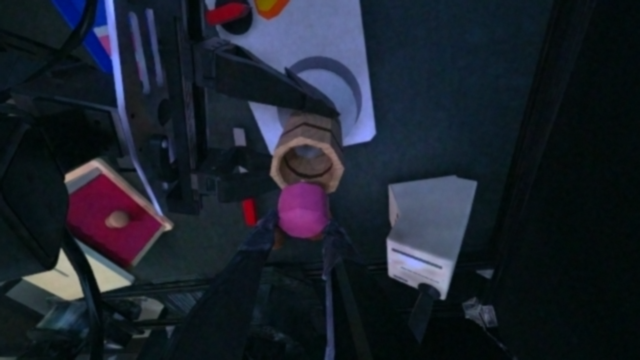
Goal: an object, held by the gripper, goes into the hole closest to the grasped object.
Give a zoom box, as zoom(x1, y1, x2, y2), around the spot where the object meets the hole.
zoom(220, 140, 360, 280)
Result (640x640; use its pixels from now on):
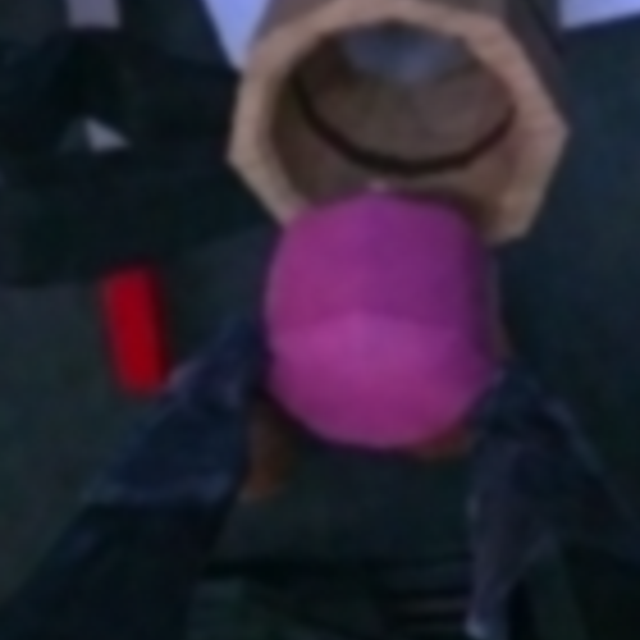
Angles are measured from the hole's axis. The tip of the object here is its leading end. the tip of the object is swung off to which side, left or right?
left
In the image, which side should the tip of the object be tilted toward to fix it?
Right
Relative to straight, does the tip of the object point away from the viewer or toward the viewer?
toward
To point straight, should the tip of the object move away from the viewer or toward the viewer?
away
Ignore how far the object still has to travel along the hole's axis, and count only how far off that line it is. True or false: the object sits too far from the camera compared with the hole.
True
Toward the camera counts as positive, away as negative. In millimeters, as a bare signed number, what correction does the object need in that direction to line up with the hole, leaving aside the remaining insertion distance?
9.7
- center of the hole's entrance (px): (396, 143)
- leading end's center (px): (385, 236)
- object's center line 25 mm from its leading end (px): (374, 411)
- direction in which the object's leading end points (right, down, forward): [0.01, -0.78, 0.63]
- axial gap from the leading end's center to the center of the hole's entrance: 7.2 mm
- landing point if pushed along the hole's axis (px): (391, 203)
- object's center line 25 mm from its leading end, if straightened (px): (360, 375)
